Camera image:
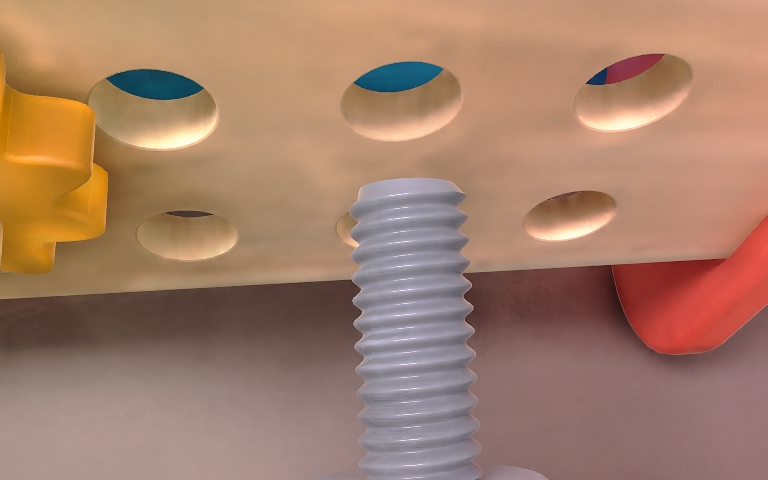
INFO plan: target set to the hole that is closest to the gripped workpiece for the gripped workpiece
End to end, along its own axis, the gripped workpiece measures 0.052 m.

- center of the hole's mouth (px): (401, 103)
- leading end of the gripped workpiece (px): (410, 187)
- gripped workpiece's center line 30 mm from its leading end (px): (421, 414)
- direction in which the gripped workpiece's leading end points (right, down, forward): [-0.04, -0.99, 0.13]
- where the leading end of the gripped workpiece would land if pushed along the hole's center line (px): (398, 102)
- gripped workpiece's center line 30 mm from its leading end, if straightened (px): (440, 401)

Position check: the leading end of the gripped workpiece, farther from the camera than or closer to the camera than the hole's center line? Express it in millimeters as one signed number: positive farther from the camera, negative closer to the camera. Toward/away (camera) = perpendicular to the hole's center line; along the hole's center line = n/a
0

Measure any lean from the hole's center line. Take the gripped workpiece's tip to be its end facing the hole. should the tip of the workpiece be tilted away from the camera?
yes

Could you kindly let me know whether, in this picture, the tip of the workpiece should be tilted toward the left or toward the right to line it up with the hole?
The tip should be tilted toward the left.

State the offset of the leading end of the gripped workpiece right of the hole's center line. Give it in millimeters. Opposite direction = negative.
-1
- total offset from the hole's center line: 1 mm
